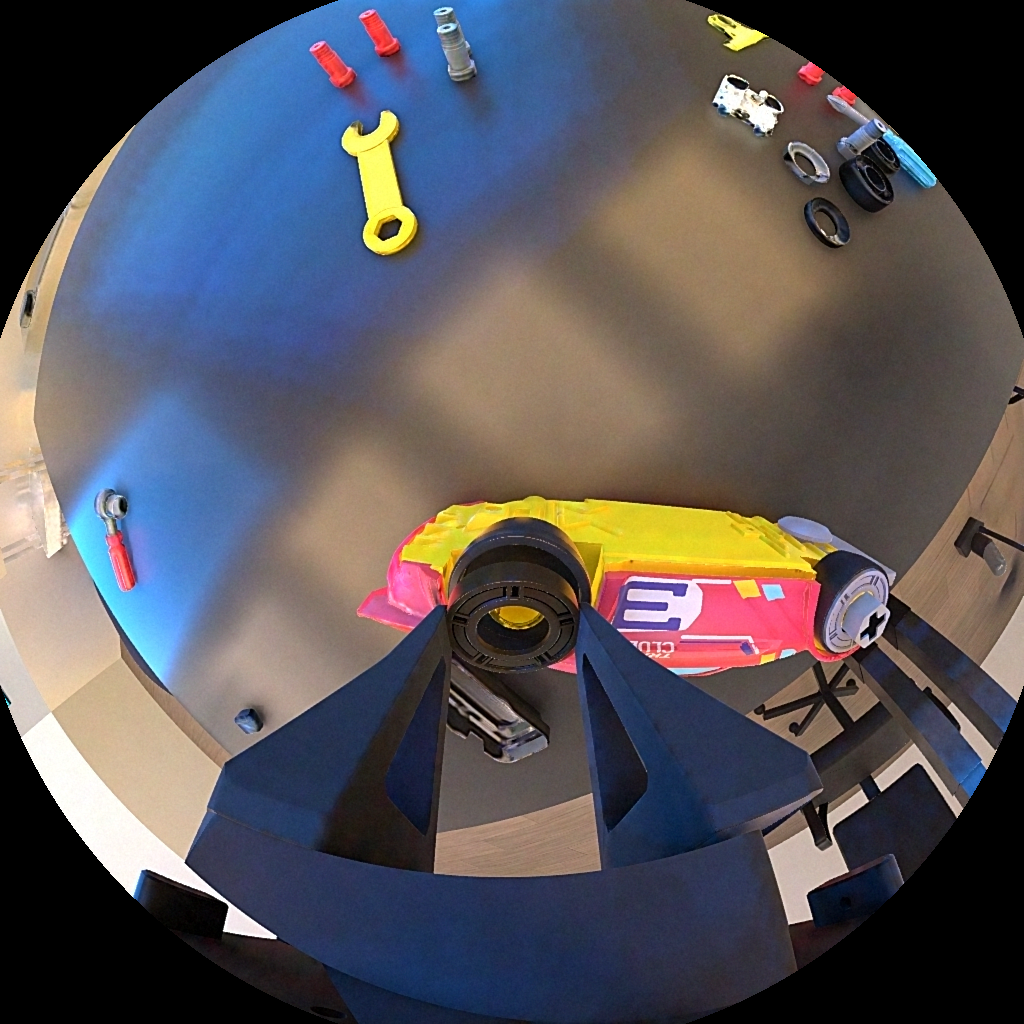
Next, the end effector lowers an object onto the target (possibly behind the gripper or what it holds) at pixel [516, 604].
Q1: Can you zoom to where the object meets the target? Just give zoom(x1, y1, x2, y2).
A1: zoom(420, 490, 630, 700)
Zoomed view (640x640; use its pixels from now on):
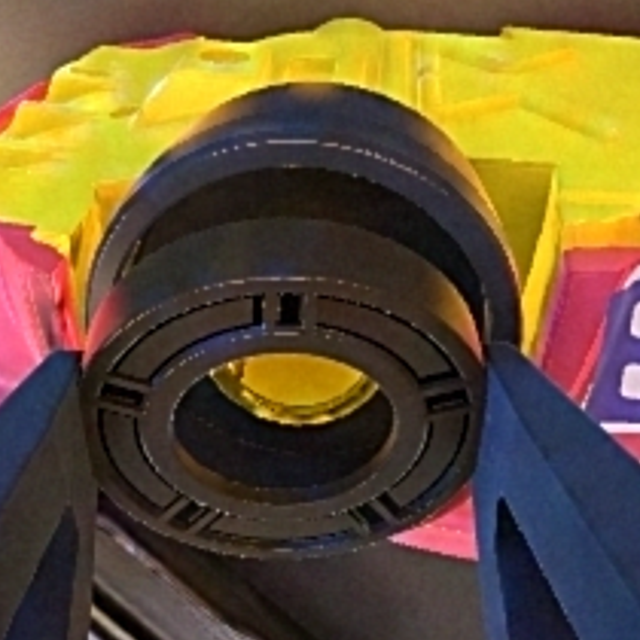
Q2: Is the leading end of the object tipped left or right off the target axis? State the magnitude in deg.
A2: Left, 9°
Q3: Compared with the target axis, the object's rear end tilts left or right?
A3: Right
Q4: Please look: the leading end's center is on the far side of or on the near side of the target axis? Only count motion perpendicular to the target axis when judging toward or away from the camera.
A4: Near side
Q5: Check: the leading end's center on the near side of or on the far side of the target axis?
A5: Near side
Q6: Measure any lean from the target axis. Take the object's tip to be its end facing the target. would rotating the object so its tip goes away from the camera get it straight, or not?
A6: yes
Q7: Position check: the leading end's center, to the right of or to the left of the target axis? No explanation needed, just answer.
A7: Left
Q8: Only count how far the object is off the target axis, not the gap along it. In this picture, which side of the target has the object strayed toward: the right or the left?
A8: It has strayed toward the left.
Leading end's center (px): (282, 372)
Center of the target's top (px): (295, 347)
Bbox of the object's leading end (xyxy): [85, 216, 478, 495]
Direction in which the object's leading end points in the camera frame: [-0.01, -0.49, 0.87]
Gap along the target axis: 8 mm
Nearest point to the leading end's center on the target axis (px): (286, 390)
